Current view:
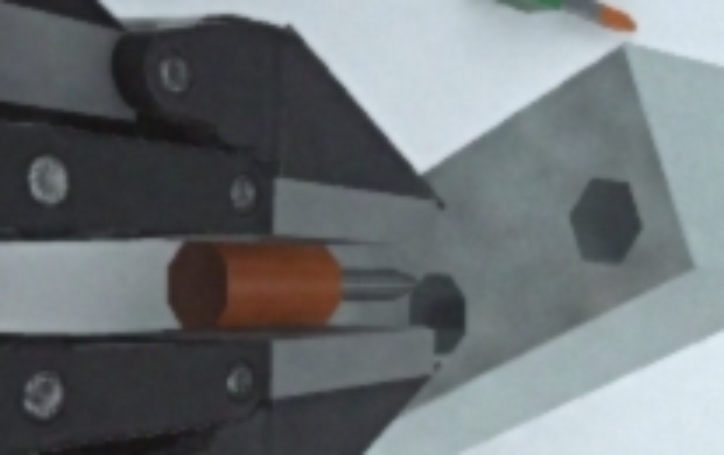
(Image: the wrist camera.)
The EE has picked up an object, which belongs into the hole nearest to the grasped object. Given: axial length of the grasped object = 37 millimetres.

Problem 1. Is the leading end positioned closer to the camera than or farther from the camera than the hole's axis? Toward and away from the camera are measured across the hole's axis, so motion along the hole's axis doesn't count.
closer

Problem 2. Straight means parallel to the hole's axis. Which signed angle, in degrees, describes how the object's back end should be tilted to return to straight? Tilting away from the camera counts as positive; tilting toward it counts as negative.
+3°

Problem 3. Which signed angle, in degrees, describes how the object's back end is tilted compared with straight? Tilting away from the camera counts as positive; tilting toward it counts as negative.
-3°

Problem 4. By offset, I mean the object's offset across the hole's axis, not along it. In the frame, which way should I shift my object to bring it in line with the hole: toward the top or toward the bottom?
bottom

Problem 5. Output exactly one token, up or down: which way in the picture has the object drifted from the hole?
up
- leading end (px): [415, 284]
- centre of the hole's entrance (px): [437, 315]

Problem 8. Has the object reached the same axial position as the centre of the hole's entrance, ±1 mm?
no
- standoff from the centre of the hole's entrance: 7.8 mm
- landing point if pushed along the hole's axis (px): [454, 284]
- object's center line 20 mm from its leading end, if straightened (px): [301, 284]
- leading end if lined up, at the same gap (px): [397, 316]
